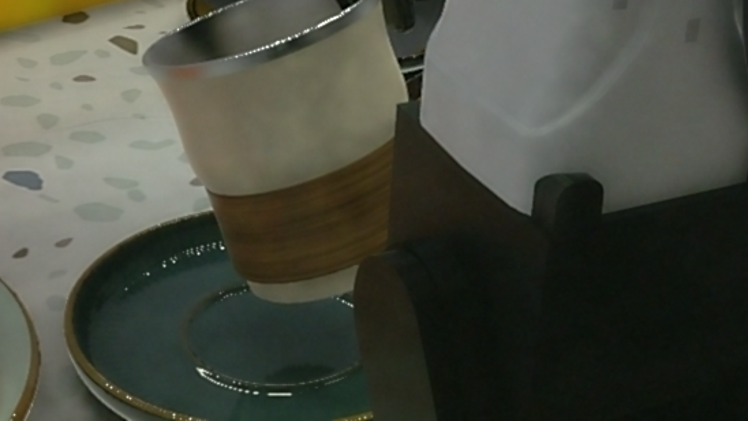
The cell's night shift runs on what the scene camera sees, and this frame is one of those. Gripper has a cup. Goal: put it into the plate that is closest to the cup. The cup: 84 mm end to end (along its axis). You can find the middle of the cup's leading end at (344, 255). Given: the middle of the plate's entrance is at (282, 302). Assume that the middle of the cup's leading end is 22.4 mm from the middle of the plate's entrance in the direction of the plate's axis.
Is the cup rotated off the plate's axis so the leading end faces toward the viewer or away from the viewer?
Toward
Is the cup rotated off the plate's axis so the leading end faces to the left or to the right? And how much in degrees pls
Right, 20°
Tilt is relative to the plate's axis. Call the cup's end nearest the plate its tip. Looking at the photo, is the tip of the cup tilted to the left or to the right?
To the right.
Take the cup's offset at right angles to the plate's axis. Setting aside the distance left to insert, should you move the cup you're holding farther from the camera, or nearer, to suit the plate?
Farther
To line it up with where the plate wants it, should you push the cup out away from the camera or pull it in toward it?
Push out
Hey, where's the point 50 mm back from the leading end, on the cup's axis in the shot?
(295, 116)
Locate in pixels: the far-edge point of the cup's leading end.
(348, 218)
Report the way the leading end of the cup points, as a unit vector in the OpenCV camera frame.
[0.28, 0.92, 0.26]
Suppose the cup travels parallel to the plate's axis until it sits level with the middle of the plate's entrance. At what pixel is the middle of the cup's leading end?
(342, 314)
